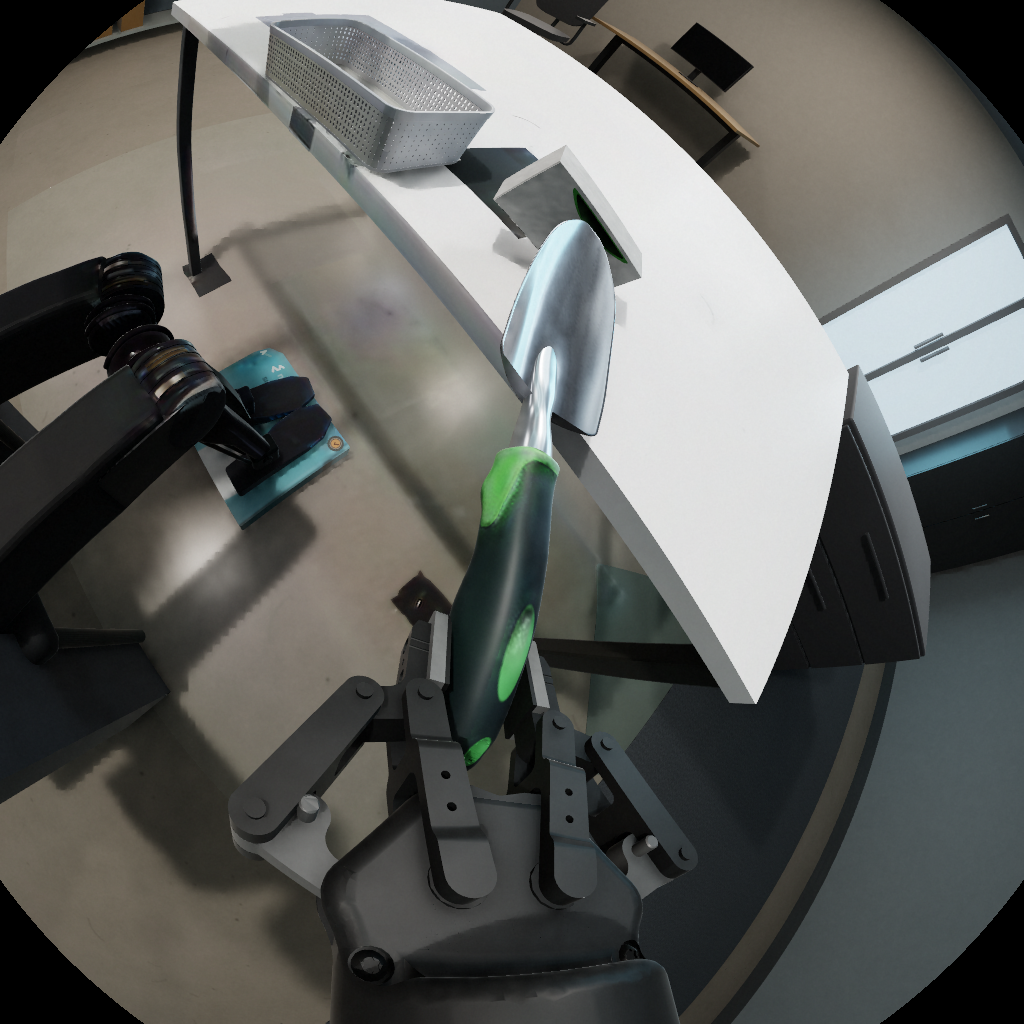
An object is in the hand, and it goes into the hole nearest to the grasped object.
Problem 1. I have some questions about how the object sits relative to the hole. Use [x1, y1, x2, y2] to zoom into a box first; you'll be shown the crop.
[410, 130, 850, 570]
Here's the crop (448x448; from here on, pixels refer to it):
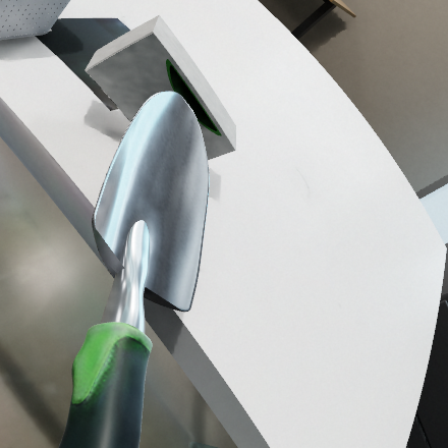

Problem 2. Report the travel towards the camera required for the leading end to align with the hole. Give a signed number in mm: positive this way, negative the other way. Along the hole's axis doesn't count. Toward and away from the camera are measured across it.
-6

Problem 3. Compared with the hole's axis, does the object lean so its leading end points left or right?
right

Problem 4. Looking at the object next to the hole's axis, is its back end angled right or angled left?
left

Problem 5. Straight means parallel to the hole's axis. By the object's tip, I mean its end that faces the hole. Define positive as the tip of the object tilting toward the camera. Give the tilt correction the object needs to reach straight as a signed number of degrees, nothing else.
-7.7

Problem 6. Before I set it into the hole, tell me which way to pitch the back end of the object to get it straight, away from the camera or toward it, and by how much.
Toward the camera by 7.7°
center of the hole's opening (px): (189, 101)
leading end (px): (186, 102)
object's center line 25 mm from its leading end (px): (179, 126)
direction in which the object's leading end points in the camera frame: [0.28, -0.93, 0.24]
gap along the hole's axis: 12 mm
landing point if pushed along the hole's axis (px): (188, 93)
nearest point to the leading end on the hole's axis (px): (188, 110)
